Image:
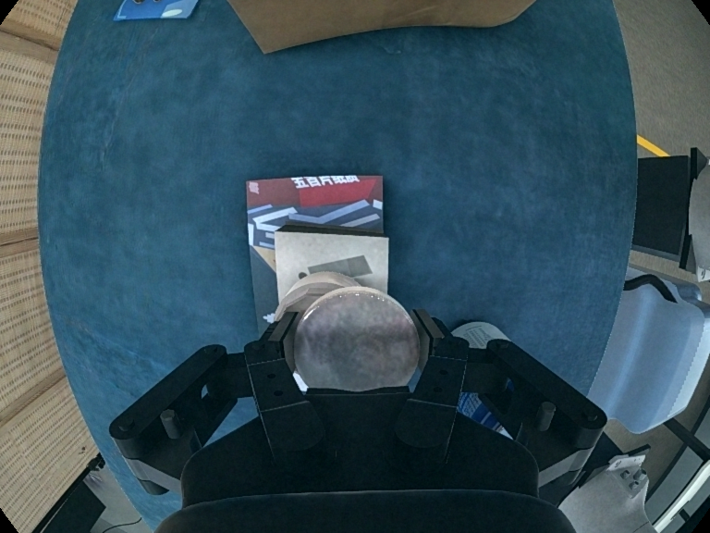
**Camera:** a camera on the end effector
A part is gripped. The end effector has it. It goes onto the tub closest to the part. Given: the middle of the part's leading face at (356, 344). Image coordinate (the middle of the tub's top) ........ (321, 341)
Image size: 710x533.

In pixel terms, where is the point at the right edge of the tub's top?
(372, 347)
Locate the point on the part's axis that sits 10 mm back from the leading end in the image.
(356, 352)
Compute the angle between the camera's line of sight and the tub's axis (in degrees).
27 deg
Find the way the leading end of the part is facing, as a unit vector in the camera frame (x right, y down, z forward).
[-0.01, -0.12, 0.99]
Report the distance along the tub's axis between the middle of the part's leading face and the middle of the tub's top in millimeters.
4.6 mm
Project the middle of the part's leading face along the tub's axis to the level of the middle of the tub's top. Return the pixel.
(356, 340)
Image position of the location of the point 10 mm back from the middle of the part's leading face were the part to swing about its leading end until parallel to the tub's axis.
(356, 354)
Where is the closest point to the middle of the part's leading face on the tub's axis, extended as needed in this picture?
(320, 345)
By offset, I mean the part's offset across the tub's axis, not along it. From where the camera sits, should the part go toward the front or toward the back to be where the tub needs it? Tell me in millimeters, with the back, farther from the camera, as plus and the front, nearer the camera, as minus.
+3.0 mm
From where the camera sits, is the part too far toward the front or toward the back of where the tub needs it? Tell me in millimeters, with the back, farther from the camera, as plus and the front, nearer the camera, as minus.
-3.0 mm
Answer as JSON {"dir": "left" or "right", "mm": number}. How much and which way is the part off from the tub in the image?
{"dir": "right", "mm": 17.2}
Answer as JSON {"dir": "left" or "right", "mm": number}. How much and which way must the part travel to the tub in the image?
{"dir": "left", "mm": 17.2}
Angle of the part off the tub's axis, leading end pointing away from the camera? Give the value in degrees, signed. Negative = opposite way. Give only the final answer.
5
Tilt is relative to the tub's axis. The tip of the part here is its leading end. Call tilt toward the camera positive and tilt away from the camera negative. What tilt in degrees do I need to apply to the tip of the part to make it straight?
+5°
